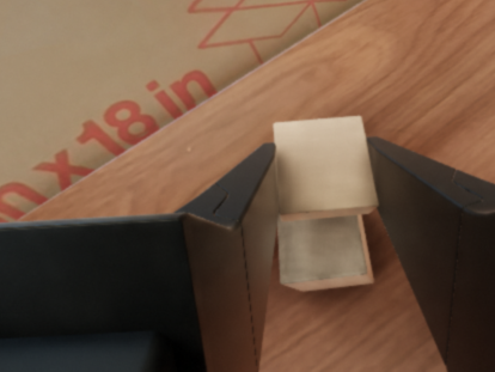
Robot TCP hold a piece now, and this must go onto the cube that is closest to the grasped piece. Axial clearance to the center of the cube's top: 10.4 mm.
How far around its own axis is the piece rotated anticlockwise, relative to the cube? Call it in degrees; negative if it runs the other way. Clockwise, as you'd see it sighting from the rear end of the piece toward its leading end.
0
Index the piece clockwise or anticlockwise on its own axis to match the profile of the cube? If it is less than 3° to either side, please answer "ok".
ok
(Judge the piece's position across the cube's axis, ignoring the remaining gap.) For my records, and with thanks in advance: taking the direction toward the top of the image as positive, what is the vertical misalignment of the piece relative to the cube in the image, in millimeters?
+16.0 mm
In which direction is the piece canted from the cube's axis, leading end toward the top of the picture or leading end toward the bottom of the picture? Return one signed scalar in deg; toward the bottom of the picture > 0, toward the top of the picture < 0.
-6
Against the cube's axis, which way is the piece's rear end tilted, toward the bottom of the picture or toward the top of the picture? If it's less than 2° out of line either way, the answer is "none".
down
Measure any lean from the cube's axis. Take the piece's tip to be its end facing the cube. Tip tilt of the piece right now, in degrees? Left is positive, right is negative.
+13°
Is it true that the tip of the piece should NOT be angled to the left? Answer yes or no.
yes
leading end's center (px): [319, 174]
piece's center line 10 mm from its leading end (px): [321, 166]
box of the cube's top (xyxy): [275, 183, 368, 284]
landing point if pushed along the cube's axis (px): [325, 184]
